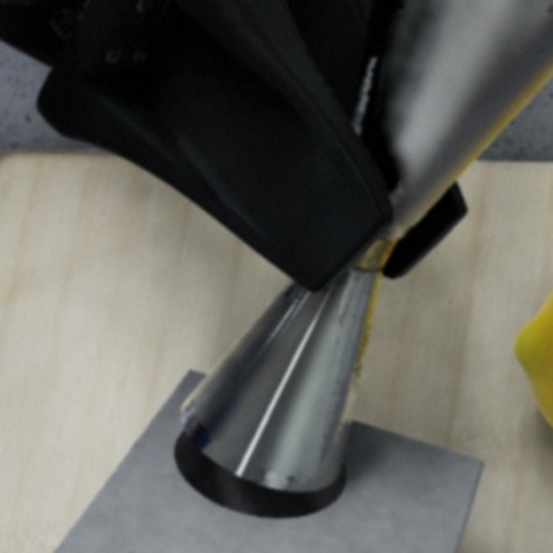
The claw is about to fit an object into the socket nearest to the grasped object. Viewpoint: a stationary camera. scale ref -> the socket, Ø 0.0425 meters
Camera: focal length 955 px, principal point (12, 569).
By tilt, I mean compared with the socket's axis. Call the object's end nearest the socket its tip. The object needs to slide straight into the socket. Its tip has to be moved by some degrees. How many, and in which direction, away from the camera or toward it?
6.1 degrees, away from the camera.
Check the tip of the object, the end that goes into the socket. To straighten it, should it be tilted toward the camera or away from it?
Away from it
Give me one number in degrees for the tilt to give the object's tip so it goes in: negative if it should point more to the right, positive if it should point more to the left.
-10.1°
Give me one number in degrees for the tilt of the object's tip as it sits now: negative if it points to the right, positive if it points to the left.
+10.1°
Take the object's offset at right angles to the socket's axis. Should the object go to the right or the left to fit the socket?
It should go to the right.
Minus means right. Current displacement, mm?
1.3 mm
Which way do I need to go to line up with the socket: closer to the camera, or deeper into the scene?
Closer to the camera.
